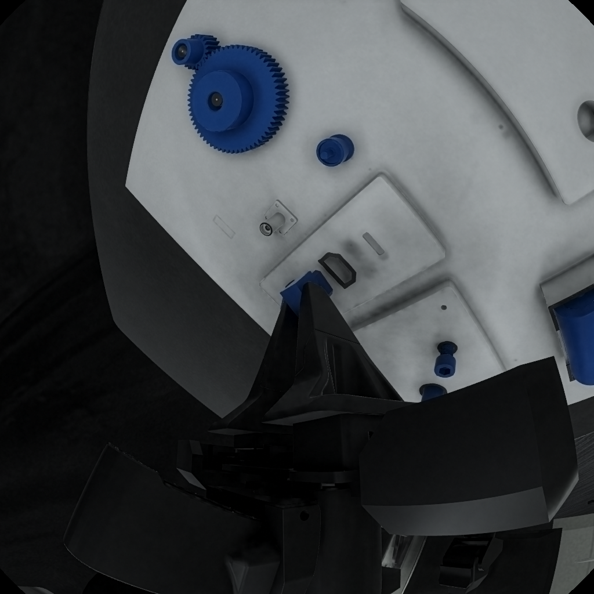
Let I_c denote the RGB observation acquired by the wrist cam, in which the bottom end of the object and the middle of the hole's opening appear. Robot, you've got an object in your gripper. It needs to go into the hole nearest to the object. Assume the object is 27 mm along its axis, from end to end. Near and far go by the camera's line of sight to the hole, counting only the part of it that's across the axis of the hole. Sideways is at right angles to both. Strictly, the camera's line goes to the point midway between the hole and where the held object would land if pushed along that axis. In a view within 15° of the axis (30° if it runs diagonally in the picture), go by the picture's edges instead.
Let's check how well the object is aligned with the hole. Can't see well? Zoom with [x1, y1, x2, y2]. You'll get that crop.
[270, 220, 370, 320]
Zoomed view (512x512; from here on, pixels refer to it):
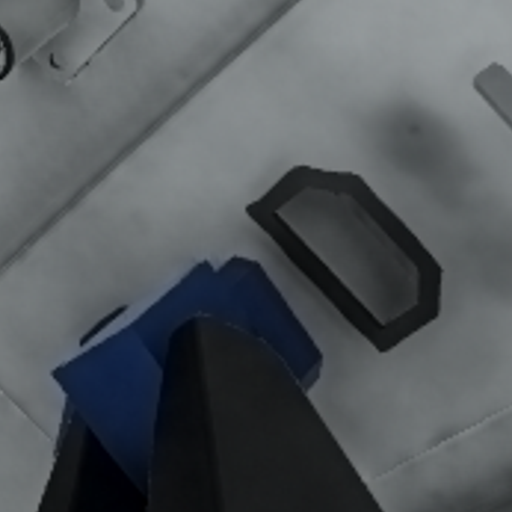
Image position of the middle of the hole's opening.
(355, 252)
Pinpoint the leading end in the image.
(265, 323)
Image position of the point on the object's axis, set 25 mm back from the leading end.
(159, 430)
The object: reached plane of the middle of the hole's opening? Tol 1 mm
no
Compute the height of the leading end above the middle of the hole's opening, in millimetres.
8.5 mm
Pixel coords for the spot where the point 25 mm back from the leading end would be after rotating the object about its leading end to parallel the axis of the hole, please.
(166, 464)
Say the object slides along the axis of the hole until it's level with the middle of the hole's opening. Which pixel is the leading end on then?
(294, 282)
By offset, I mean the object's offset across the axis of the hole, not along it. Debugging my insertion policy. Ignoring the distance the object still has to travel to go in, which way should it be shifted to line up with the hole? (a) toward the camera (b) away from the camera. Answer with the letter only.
a
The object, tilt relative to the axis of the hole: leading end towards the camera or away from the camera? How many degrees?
away, 8°
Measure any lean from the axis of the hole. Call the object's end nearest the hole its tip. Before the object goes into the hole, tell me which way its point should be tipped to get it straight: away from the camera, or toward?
Toward
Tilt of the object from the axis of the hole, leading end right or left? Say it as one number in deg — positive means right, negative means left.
6
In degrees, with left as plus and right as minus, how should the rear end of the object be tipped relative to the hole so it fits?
-6°
